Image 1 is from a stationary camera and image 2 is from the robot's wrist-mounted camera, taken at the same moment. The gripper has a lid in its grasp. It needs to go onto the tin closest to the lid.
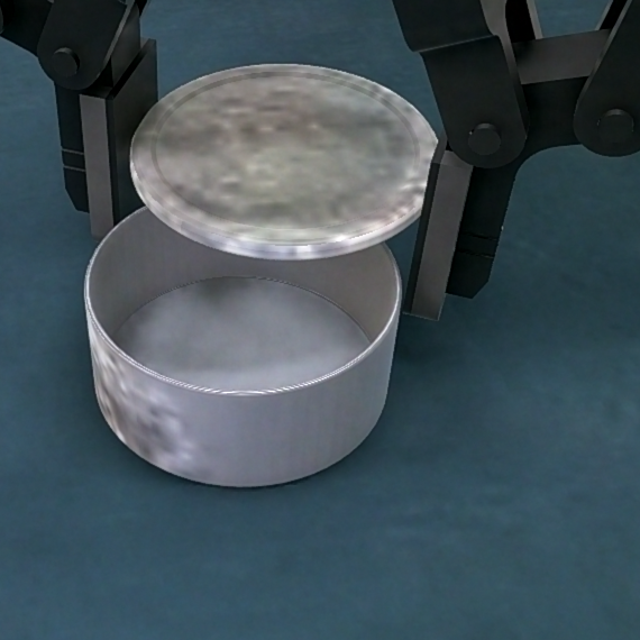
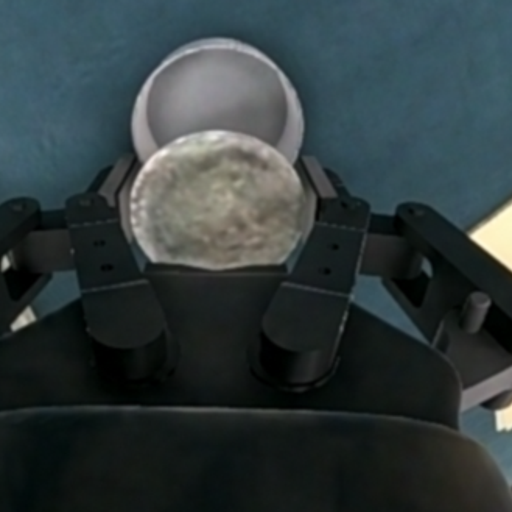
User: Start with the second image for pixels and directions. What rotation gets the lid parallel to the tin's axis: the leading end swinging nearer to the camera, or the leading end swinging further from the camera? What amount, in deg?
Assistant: 0°
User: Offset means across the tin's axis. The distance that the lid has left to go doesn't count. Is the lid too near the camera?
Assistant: No
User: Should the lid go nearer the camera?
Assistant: Yes
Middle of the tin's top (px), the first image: (241, 278)
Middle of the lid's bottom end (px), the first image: (283, 159)
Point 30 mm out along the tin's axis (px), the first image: (243, 139)
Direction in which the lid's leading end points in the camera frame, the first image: [0.05, 0.69, 0.72]
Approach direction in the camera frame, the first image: [0.06, 0.70, 0.71]
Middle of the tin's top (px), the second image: (217, 131)
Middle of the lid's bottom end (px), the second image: (217, 213)
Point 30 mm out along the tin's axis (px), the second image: (218, 167)
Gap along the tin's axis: 8 mm
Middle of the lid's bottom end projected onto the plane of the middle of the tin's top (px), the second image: (217, 202)
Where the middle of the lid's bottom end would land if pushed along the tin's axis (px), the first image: (281, 193)
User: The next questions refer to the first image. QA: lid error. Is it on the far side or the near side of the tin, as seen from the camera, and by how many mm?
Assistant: Far side, 25 mm
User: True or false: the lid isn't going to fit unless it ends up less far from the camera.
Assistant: True
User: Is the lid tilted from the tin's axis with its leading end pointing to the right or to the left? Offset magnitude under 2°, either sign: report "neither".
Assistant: neither
